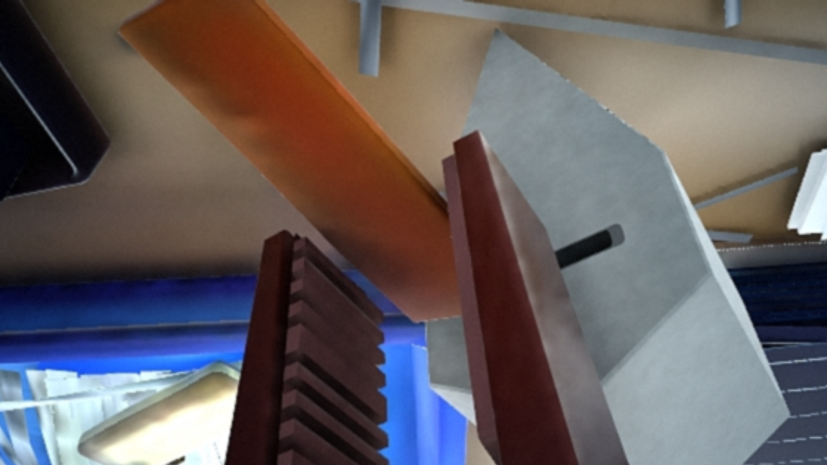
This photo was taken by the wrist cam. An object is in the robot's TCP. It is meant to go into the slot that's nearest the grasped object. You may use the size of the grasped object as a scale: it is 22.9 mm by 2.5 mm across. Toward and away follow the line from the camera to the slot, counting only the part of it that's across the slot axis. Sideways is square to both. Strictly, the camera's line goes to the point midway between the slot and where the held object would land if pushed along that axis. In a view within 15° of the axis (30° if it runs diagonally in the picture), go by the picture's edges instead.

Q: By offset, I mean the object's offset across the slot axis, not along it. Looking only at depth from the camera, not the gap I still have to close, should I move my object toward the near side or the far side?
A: Toward the far side.
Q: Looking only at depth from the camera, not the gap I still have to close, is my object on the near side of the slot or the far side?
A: It's on the near side.
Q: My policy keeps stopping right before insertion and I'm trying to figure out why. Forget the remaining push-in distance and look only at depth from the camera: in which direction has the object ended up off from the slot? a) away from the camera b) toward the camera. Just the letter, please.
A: b
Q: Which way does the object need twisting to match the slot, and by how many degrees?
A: Counterclockwise, 17°
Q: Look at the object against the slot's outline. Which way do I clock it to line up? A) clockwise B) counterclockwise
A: B
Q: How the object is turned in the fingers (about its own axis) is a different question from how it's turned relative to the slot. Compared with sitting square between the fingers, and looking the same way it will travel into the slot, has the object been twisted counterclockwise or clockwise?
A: clockwise
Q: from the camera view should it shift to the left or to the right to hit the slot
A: to the right
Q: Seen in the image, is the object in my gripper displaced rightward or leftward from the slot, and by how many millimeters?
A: Leftward, 13.8 mm
